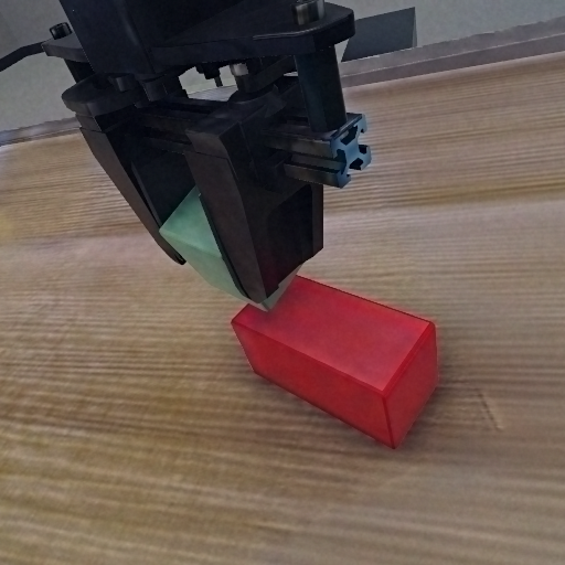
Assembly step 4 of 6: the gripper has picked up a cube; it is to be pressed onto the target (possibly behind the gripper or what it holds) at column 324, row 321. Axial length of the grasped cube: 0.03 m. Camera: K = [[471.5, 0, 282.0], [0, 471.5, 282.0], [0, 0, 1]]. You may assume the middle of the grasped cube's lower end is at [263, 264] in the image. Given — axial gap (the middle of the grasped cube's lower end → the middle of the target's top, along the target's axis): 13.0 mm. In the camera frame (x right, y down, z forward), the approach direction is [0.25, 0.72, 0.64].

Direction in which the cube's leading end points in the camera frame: [0.41, 0.54, 0.74]
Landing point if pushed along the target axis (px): [273, 292]
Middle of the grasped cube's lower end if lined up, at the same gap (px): [315, 291]

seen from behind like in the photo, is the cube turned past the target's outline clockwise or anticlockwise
clockwise

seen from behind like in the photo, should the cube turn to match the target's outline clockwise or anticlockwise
anticlockwise

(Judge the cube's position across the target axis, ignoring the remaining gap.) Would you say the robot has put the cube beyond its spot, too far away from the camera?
Yes

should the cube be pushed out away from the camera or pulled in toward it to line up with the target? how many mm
pulled in toward the camera, 20.9 mm

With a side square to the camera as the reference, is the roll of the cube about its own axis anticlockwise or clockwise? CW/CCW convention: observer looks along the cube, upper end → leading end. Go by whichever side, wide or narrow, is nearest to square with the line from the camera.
Anticlockwise

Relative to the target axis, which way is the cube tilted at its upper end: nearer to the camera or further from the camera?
Nearer

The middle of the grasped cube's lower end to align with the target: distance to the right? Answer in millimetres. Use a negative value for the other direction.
12.8

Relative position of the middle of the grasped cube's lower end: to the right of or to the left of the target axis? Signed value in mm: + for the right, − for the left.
-12.8

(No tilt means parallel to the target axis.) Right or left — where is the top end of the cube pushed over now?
It is pushed over to the left.

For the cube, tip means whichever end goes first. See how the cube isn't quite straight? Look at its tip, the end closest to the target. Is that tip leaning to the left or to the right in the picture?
Right
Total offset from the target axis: 24.5 mm
